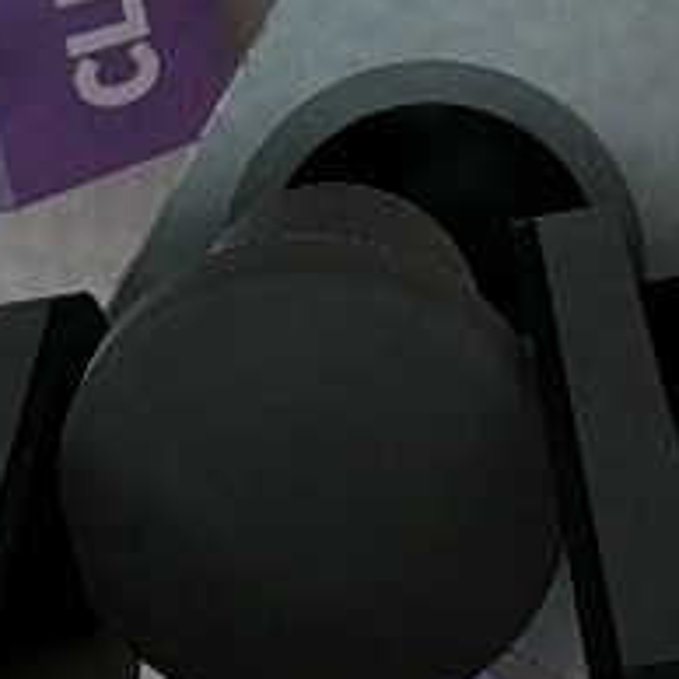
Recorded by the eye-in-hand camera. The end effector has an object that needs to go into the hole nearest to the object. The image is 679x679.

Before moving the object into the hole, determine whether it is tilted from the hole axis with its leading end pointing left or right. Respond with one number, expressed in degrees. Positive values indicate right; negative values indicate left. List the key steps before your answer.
Leading end at (338, 310)
20 mm back along its center line: (318, 445)
If it were straight, that would be at (324, 397)
The difference has a component of 5.9 px left
At about 15.9 px/mm, that's 5.9 / 15.9 = 0.4 mm
Its tail end leans asin(0.4 / 20) = 1° that way, so its leading end points right
=> 1

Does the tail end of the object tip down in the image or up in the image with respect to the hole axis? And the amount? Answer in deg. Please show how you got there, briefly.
Leading end at (338, 310)
20 mm back along its center line: (318, 445)
If it were straight, that would be at (324, 397)
The difference has a component of 48.6 px down in the image
At about 15.49 px/mm, that's 48.6 / 15.49 = 3.1 mm
Its tail end leans asin(3.1 / 20) = 9° that way, so its leading end points up in the image
=> Down, 9 degrees

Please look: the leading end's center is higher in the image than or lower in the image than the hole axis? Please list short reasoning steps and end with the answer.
Leading end at (338, 310), hole at (432, 271)
Gap along the axis ≈ 2.0 mm
Pushed straight in, it lands at (339, 303)
Its miss has a component of 33.5 px down in the image
Scale that way ≈ 12.87 px/mm
Offset = 33.5 / 12.87 = 2.6 mm
=> Lower
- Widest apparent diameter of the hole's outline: 341 px
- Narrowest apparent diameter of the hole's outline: 332 px
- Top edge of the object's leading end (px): (336, 177)
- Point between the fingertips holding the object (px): (324, 424)
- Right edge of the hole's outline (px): (603, 272)
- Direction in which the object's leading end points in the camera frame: [0.06, -0.25, 0.97]
